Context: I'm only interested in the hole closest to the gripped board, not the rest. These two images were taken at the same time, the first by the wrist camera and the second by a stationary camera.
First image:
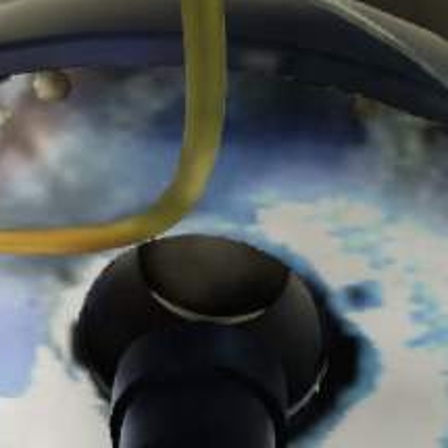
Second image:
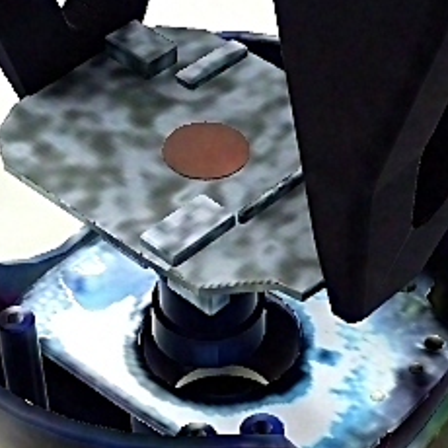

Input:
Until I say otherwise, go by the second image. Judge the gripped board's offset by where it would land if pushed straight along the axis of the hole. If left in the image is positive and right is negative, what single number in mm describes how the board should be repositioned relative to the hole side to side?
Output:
-2 mm

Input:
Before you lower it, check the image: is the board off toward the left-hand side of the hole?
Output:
Yes

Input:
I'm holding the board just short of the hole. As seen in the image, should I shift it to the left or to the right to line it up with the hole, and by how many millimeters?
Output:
To the right, 2 mm

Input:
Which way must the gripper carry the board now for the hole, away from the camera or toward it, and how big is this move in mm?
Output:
Away from the camera, 2 mm.

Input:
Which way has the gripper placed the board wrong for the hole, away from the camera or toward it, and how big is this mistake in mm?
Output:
Toward the camera, 2 mm.

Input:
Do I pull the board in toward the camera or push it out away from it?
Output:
Push it out away from the camera, 2 mm.

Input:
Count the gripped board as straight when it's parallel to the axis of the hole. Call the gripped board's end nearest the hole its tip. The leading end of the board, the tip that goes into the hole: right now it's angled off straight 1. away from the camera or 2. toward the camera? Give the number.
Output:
1
